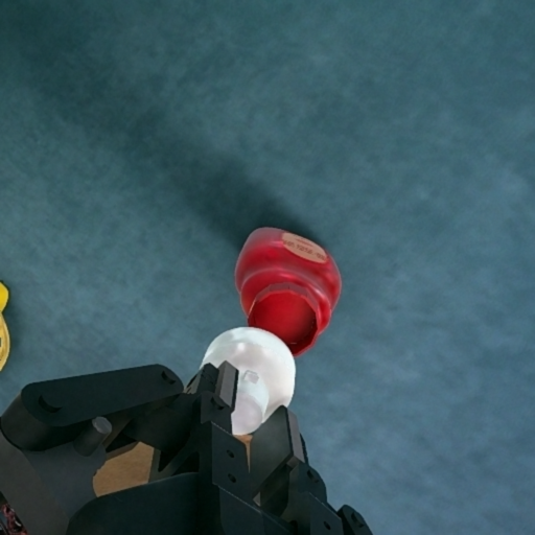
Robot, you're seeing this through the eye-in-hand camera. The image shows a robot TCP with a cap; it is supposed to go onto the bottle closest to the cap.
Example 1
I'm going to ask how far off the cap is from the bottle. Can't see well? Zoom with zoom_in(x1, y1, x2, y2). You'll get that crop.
zoom_in(170, 240, 370, 440)
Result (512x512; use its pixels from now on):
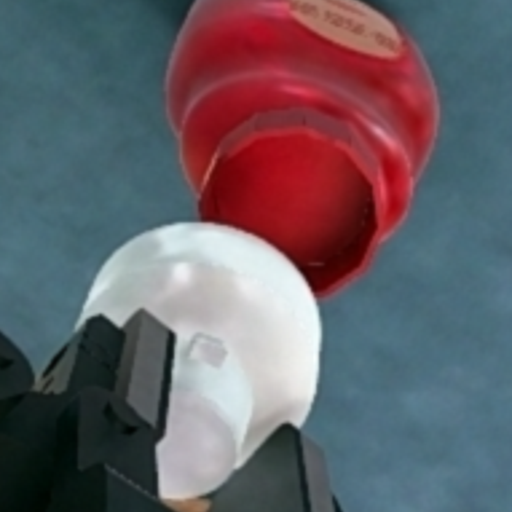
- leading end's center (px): [203, 324]
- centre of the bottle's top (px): [291, 215]
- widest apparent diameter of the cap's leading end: 234 px
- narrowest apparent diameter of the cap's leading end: 198 px
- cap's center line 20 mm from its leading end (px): [187, 392]
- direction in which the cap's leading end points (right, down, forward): [0.10, -0.36, 0.93]
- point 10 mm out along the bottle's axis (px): [290, 235]
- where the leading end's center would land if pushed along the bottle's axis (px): [213, 277]
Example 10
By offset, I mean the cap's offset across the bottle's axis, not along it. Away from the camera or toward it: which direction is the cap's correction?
Toward the camera.
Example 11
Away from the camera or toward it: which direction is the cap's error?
Away from the camera.
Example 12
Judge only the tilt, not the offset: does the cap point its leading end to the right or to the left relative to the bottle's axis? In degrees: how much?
1° right
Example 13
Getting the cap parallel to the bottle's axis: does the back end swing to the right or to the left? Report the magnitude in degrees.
1° right
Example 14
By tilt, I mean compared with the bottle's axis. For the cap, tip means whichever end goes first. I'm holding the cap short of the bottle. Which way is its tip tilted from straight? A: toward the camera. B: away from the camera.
A
